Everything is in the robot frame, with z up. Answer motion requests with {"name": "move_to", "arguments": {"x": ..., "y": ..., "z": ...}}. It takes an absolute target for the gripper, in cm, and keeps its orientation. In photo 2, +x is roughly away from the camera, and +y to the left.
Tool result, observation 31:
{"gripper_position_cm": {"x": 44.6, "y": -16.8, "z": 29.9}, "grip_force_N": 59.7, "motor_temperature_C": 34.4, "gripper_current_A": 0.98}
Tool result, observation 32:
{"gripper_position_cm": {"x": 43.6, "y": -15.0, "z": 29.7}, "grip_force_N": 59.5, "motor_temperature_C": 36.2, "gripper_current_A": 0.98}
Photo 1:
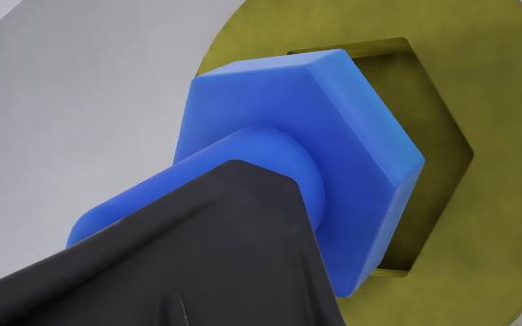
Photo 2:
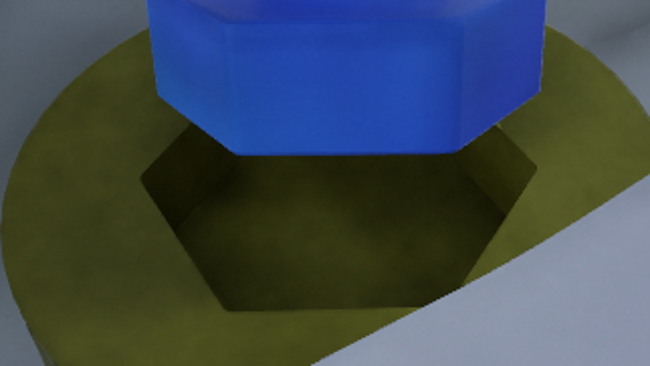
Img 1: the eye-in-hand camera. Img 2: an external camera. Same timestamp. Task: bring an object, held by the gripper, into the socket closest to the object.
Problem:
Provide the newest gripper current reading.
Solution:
0.98 A
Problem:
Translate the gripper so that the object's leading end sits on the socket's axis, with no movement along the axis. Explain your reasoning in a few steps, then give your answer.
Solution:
Now at {"x": 43.6, "y": -15.0, "z": 29.7}
Move by {"x": -0.1, "y": 0.2, "z": 0.0}
x: 43.6 - 0.1 = 43.5
y: -15.0 + 0.2 = -14.8
z: 29.7 + 0.0 = 29.7
Final answer: {"name": "move_to", "arguments": {"x": 43.5, "y": -14.8, "z": 29.7}}
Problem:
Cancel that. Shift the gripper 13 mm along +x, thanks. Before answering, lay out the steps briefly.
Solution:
Now at {"x": 43.6, "y": -15.0, "z": 29.7}
Move by {"x": 1.3, "y": 0.0, "z": 0.0}
x: 43.6 + 1.3 = 44.9
y: -15.0 + 0.0 = -15.0
z: 29.7 + 0.0 = 29.7
Final answer: {"name": "move_to", "arguments": {"x": 44.9, "y": -15.0, "z": 29.7}}
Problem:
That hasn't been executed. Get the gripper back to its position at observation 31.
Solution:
{"name": "move_to", "arguments": {"x": 44.6, "y": -16.8, "z": 29.9}}
